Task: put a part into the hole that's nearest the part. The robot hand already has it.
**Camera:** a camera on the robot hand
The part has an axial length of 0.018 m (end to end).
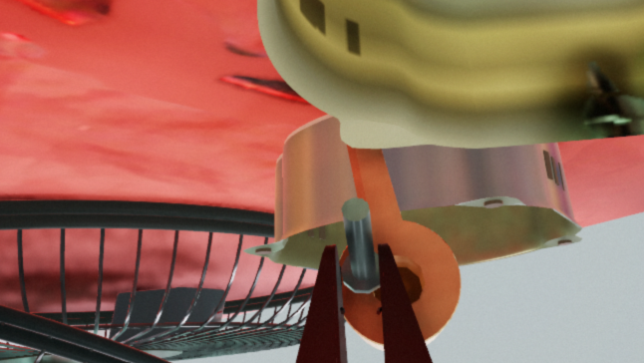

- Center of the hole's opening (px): (397,281)
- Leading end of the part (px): (364,277)
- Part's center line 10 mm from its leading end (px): (359,242)

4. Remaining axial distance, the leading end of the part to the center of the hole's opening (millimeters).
Unclear when looking along the axis: about 0 to 12 mm. A look from the side would settle it.

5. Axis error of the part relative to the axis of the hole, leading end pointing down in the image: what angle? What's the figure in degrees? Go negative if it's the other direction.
18

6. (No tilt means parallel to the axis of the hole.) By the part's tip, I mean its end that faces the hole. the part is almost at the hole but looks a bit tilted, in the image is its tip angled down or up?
its tip is angled down.

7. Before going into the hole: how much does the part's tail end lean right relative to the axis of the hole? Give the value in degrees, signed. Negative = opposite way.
-1

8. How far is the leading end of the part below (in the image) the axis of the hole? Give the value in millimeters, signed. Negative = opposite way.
0.8

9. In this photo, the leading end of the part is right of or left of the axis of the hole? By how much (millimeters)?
4.5 mm left
